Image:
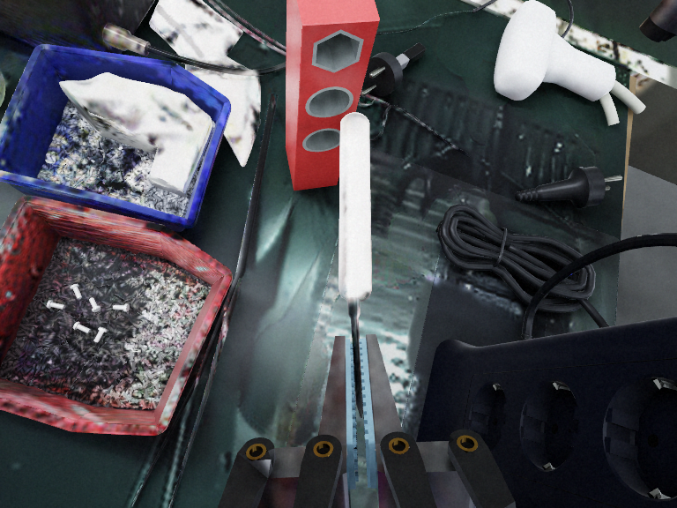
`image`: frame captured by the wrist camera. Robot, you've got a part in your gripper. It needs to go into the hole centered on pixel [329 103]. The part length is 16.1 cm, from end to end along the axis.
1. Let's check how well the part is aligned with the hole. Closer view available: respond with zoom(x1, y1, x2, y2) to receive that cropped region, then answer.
zoom(300, 90, 440, 230)
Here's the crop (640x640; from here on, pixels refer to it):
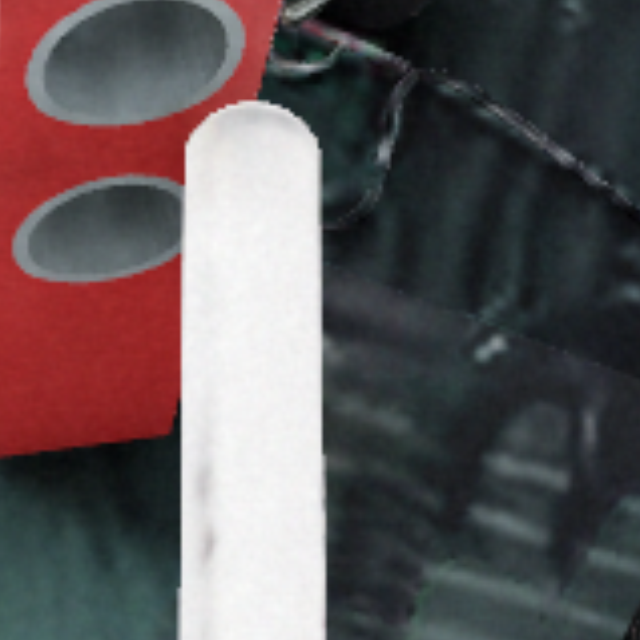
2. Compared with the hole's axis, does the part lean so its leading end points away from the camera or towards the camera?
Away
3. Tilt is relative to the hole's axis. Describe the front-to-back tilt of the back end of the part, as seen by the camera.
Leaning toward the camera
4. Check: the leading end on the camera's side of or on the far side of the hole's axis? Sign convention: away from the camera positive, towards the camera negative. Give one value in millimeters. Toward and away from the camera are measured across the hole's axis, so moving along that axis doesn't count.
16
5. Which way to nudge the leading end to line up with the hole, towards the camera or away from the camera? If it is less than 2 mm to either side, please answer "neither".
Towards
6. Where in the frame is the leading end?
(250, 134)
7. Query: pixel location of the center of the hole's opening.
(134, 61)
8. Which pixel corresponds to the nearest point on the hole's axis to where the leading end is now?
(140, 85)
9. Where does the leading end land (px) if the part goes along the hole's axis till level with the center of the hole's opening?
(244, 111)
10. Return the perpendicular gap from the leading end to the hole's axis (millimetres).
20 mm
